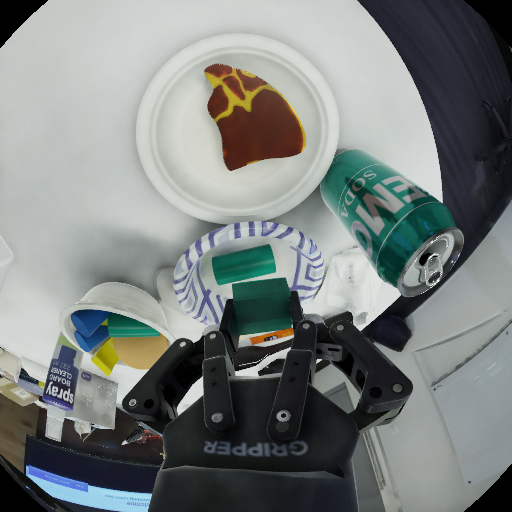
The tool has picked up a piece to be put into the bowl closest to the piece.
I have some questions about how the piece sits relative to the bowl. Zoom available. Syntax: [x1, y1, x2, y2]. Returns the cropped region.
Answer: [140, 80, 430, 370]
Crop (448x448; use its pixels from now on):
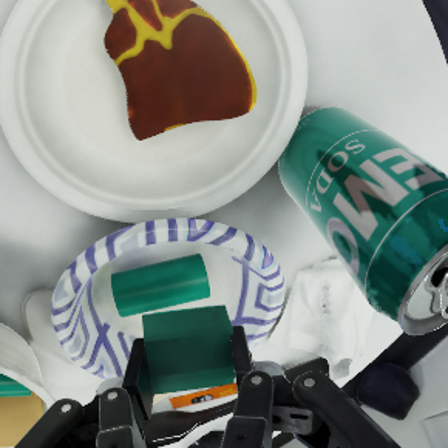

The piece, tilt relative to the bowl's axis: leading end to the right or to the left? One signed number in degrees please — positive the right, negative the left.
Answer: +1

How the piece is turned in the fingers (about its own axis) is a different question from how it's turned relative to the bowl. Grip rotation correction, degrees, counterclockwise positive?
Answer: +9°

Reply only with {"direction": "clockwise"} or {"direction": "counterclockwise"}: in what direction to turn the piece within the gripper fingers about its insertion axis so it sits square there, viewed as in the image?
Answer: {"direction": "counterclockwise"}

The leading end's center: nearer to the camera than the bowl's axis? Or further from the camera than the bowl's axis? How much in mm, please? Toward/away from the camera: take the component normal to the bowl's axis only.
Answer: 28 mm nearer

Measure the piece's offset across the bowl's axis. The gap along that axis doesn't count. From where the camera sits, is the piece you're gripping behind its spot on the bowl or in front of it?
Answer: In front

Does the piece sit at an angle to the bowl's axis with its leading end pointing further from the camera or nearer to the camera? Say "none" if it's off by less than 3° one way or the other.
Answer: none

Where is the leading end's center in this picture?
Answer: (181, 319)

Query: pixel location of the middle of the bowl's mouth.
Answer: (173, 323)

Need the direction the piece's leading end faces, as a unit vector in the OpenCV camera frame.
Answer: [-0.14, -0.64, 0.75]

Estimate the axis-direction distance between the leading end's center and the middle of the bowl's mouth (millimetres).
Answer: 22
